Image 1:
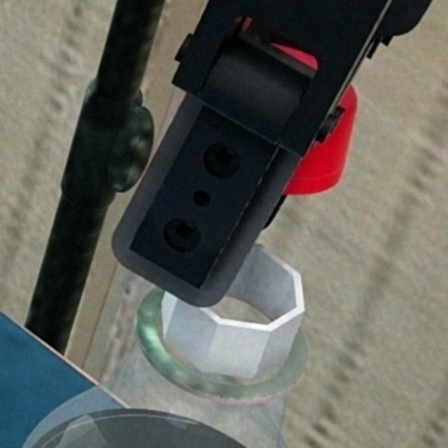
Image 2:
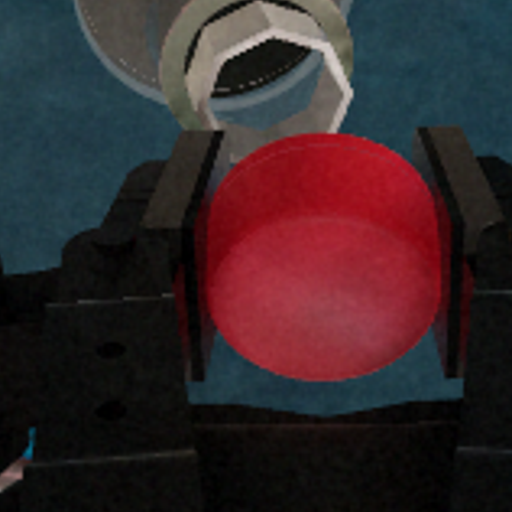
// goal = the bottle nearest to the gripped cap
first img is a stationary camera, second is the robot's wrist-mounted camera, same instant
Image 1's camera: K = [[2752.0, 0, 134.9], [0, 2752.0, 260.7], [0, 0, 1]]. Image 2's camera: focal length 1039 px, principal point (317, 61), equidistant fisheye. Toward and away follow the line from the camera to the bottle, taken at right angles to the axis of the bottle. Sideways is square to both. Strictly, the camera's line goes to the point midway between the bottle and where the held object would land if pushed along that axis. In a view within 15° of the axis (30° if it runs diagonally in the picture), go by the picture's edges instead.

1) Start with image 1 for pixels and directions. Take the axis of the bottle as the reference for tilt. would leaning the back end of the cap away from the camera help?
no
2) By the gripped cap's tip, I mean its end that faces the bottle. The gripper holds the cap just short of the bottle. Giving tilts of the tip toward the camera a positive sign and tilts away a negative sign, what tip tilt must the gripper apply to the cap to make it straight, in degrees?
-13.9°
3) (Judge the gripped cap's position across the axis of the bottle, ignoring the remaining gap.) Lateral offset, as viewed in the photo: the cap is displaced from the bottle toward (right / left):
Left
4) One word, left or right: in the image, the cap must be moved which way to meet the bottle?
right
